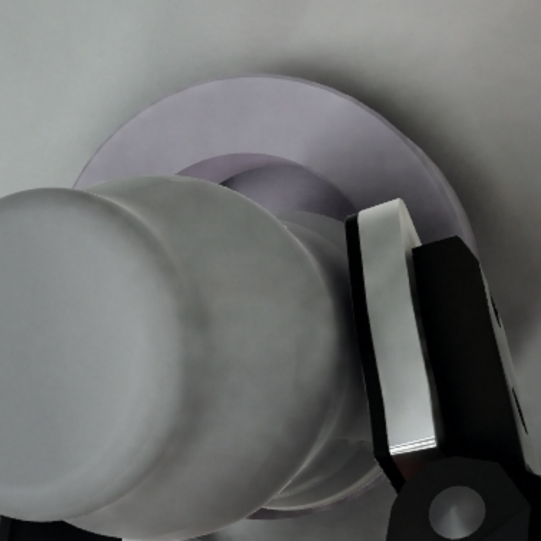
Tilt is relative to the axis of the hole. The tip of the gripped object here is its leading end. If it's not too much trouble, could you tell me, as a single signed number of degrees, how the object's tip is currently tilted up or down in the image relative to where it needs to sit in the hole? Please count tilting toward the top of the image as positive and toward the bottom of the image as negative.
-7°
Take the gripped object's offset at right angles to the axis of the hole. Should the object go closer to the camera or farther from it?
Farther
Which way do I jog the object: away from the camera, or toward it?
away
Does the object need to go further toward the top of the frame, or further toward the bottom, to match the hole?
Further toward the top
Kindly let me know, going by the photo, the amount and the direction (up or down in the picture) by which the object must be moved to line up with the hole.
Up, 10.7 mm
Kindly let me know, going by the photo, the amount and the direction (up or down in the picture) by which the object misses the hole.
Down, 10.7 mm
